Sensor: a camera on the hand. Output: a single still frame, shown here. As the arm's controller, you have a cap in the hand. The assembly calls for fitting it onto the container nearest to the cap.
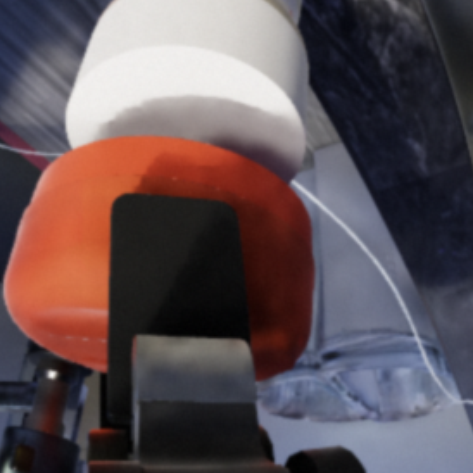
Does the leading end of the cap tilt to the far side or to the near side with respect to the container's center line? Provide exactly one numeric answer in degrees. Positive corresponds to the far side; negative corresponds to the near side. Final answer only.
-3.7

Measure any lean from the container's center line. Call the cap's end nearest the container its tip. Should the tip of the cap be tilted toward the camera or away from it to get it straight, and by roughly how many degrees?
Away from the camera, 3.7°

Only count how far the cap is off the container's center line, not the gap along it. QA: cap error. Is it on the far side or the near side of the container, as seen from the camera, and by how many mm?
Far side, 9.3 mm
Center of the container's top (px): (182, 146)
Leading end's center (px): (171, 227)
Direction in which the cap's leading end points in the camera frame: [0.15, -0.86, 0.48]
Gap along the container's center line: 20.5 mm
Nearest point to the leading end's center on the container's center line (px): (171, 206)
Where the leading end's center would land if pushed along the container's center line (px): (181, 168)
